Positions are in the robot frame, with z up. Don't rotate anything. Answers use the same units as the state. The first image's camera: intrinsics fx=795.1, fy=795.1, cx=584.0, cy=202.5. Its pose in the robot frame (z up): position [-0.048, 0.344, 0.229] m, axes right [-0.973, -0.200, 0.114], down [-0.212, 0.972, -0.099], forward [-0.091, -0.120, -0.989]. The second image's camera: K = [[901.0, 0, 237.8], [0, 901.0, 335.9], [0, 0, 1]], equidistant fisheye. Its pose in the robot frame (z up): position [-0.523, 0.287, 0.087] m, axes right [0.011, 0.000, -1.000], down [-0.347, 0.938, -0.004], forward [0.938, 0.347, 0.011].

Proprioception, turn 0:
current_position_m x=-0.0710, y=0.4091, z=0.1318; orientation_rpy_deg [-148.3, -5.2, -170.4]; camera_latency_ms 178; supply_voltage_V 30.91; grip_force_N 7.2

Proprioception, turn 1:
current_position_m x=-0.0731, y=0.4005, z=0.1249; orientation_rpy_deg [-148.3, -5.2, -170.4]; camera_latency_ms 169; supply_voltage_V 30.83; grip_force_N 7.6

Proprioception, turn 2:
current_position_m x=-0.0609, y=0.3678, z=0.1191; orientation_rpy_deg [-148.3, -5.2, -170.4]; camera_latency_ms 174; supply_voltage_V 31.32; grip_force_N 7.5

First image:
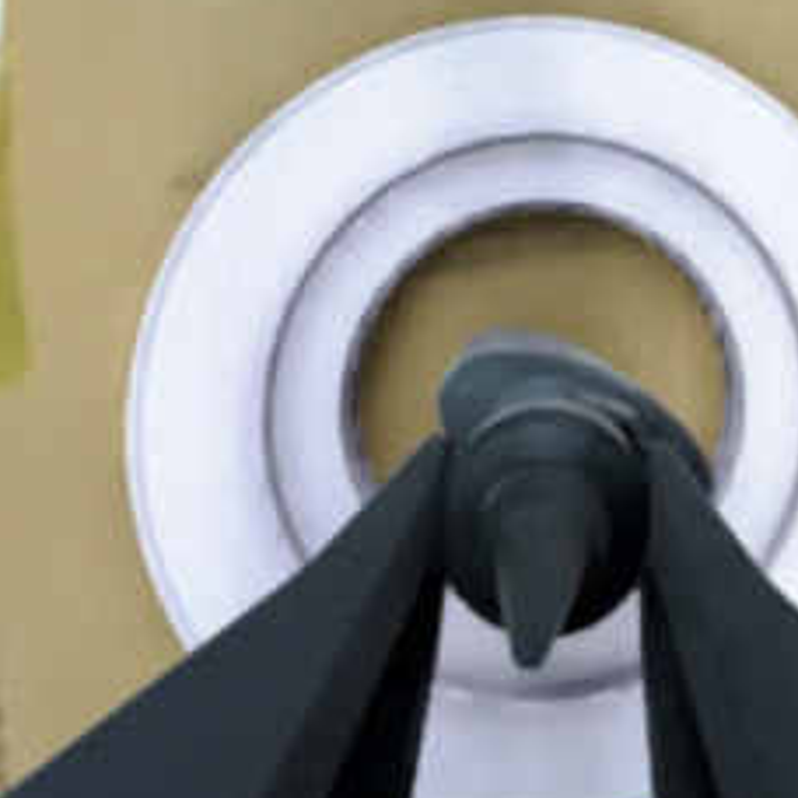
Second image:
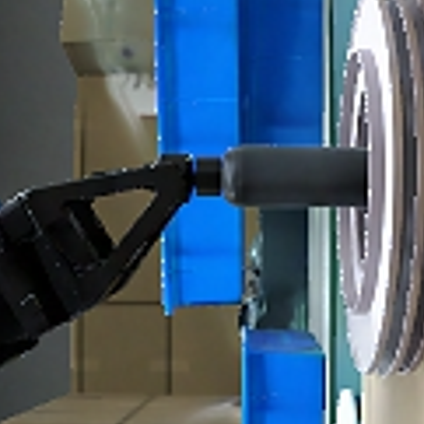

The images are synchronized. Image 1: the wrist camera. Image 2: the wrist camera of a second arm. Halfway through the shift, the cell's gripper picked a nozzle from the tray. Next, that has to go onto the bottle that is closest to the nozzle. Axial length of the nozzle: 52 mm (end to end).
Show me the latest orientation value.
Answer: [-148.3, -5.2, -170.4]
